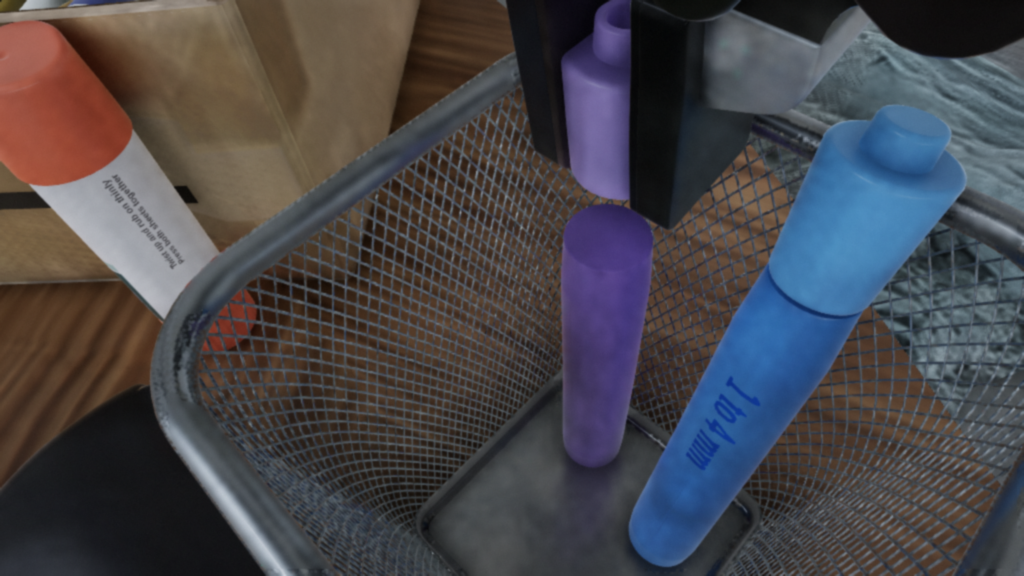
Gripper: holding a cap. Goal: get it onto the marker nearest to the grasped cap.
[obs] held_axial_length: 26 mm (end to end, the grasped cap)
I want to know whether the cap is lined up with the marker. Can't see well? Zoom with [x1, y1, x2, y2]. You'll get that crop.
[470, 0, 800, 330]
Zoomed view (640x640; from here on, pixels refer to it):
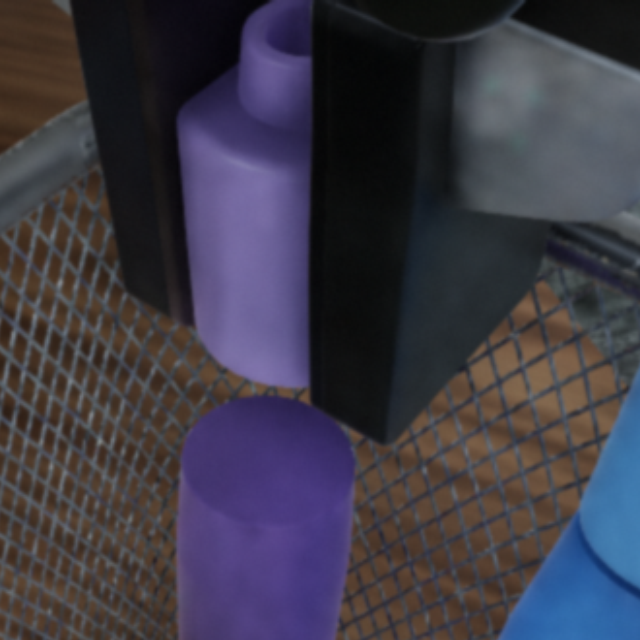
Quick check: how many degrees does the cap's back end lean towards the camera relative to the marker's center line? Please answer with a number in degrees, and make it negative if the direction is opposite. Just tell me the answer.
-0.2
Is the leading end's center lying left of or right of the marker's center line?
right
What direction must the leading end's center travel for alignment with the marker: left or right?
left
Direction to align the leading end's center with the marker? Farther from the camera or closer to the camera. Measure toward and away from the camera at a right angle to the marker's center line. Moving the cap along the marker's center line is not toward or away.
closer
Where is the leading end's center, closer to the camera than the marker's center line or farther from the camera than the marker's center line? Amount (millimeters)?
farther, 4.1 mm
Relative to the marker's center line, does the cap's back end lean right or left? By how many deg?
left, 1.4 degrees
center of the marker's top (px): (268, 457)
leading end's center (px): (290, 322)
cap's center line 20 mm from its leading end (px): (306, 109)
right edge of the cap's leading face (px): (388, 327)
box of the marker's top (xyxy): [181, 393, 356, 527]
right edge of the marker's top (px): (357, 466)
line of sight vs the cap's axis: 46.7 degrees
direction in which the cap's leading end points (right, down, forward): [0.08, 0.58, 0.81]
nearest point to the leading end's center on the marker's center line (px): (278, 356)
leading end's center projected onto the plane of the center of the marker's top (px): (279, 424)
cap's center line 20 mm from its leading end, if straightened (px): (314, 110)
